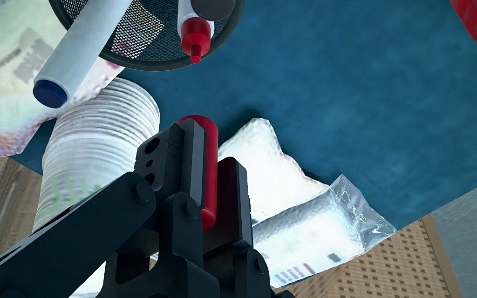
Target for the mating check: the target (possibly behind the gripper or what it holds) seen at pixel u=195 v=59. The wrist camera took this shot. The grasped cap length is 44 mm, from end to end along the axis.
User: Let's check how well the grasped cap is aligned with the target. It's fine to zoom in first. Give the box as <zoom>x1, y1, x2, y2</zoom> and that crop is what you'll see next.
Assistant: <zoom>140, 10, 270, 140</zoom>
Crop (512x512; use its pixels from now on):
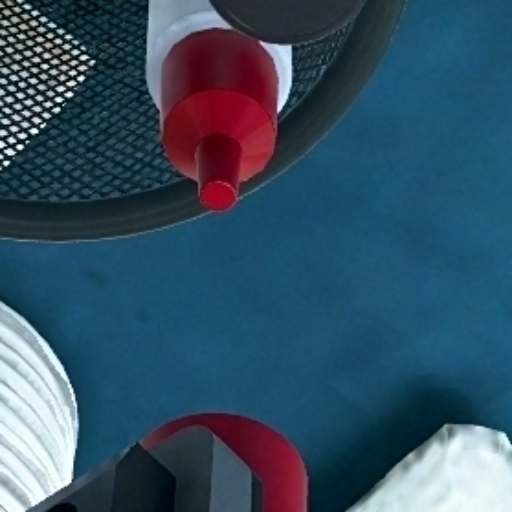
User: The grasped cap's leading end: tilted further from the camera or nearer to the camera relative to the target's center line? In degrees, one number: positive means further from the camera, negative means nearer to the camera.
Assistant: +1
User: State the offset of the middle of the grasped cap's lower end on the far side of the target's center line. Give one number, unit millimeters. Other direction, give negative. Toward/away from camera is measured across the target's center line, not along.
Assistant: +10.9
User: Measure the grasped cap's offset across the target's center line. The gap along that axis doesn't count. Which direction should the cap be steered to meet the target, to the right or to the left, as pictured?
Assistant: It should be steered to the left.
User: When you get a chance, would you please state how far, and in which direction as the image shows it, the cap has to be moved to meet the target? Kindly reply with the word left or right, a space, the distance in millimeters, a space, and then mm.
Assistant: left 1.0 mm
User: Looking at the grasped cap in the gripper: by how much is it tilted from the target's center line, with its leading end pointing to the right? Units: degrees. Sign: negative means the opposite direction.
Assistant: -1
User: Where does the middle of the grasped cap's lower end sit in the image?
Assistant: (215, 482)
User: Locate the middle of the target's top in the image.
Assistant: (218, 196)
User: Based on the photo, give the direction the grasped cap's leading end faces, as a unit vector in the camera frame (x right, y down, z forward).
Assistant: [-0.05, -0.67, 0.74]
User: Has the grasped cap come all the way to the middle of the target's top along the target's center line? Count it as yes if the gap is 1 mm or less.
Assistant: No
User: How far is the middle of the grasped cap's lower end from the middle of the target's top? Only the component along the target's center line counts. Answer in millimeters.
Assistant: 33.0 mm
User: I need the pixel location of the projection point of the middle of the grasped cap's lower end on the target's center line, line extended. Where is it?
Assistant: (208, 393)
